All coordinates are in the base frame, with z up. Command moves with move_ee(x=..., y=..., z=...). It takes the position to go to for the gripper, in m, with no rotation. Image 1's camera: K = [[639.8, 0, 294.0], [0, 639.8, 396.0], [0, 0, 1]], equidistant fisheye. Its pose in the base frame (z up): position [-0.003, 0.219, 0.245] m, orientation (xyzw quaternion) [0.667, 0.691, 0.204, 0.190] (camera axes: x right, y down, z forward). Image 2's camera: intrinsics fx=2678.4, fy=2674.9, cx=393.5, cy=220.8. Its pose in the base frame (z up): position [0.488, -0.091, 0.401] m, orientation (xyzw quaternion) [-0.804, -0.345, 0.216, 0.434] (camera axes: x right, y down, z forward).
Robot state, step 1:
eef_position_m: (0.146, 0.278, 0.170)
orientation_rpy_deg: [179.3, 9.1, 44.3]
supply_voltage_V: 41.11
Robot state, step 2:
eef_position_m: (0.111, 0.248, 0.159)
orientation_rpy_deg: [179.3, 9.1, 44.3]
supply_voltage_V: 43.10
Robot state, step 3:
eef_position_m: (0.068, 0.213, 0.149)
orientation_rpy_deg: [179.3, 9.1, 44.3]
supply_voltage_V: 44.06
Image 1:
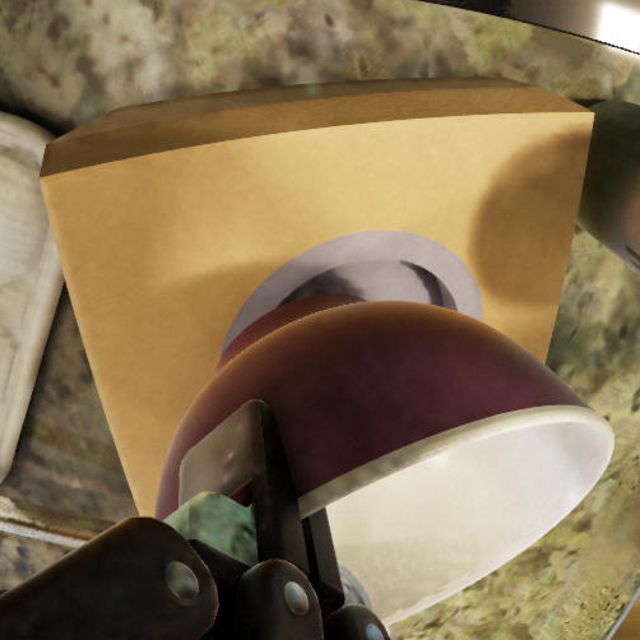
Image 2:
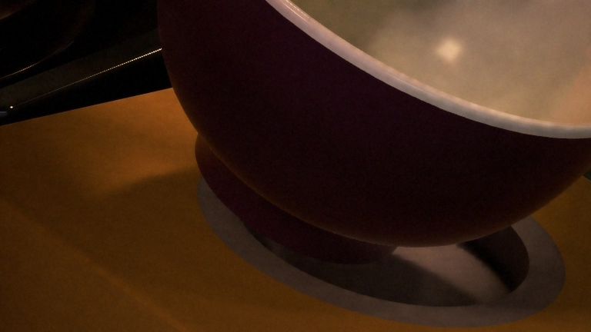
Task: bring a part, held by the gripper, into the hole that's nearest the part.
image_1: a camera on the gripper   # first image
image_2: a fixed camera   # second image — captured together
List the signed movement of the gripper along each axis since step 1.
(-0.078, -0.065, -0.021)
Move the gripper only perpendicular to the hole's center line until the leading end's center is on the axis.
move_ee(x=0.076, y=0.233, z=0.142)
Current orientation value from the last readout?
[179.3, 9.1, 44.3]
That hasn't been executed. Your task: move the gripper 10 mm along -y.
move_ee(x=0.068, y=0.203, z=0.149)
